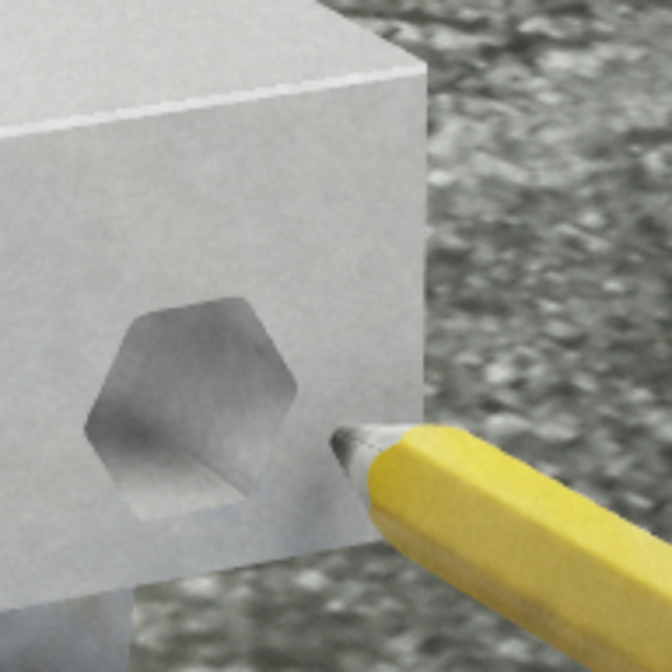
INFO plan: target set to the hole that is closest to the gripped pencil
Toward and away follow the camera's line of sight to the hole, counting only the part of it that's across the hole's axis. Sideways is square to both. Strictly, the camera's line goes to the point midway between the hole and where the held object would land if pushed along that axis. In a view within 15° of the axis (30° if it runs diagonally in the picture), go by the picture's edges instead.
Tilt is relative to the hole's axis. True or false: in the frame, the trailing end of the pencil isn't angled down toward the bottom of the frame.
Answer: True
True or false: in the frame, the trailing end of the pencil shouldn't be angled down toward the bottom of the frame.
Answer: False
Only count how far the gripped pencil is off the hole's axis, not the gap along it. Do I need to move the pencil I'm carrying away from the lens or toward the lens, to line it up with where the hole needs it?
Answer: I need to move it toward the lens.
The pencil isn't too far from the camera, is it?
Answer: Yes, it is.
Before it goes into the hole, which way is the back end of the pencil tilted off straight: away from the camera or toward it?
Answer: The back end is tilted 4° toward the camera.
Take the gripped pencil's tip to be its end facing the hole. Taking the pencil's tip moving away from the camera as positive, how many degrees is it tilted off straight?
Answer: 4°
